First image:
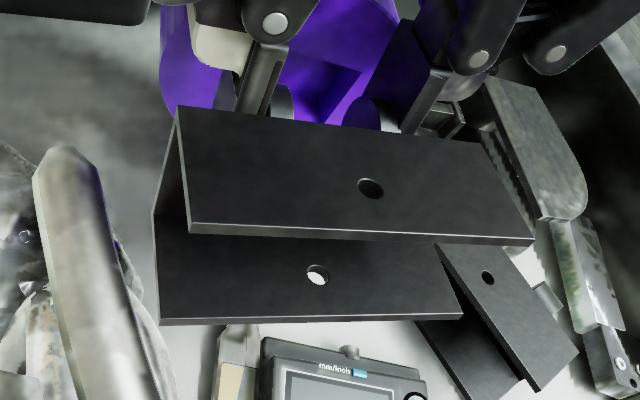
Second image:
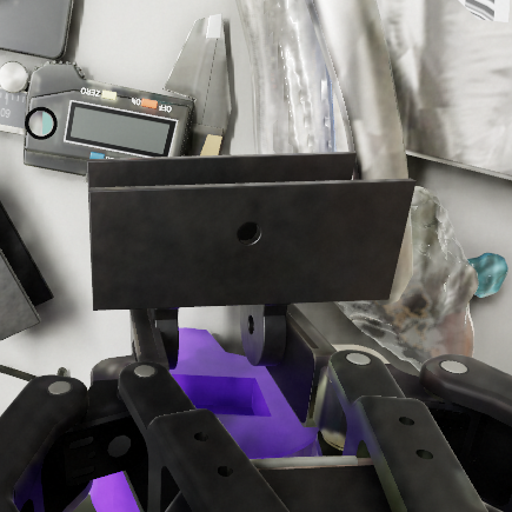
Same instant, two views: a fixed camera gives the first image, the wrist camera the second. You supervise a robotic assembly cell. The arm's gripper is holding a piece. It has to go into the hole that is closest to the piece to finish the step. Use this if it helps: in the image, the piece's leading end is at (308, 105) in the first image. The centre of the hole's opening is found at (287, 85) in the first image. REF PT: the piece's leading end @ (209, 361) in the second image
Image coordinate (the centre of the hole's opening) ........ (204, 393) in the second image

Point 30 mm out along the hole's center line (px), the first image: (298, 165)
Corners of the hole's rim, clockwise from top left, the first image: (244, 35), (362, 72), (322, 126), (212, 98)
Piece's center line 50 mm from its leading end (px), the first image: (355, 252)
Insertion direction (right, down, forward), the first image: [-0.13, -0.83, 0.54]
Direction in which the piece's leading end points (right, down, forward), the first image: [-0.22, -0.75, 0.62]
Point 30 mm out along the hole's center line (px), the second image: (212, 306)
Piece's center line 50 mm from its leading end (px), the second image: (221, 199)
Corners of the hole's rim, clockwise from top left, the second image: (146, 372), (255, 378), (272, 416), (146, 410)
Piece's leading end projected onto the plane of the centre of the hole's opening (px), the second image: (205, 405)
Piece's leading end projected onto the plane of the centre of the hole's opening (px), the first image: (301, 66)

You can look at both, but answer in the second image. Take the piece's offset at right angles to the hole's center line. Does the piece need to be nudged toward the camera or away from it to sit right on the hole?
Away from it

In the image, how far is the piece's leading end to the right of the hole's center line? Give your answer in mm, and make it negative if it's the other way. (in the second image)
0

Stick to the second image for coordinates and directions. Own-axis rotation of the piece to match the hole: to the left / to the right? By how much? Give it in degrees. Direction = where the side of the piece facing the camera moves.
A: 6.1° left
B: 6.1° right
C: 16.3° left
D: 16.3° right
A

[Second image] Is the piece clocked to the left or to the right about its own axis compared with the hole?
Right

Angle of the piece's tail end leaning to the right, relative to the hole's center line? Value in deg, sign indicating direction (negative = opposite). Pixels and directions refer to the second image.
-0.8

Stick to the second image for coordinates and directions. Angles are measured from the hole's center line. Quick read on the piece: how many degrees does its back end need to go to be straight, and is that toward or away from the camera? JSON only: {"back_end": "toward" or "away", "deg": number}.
{"back_end": "away", "deg": 8.0}

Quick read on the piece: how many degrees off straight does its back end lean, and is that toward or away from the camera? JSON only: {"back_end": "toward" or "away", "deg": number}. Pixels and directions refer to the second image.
{"back_end": "toward", "deg": 8.0}
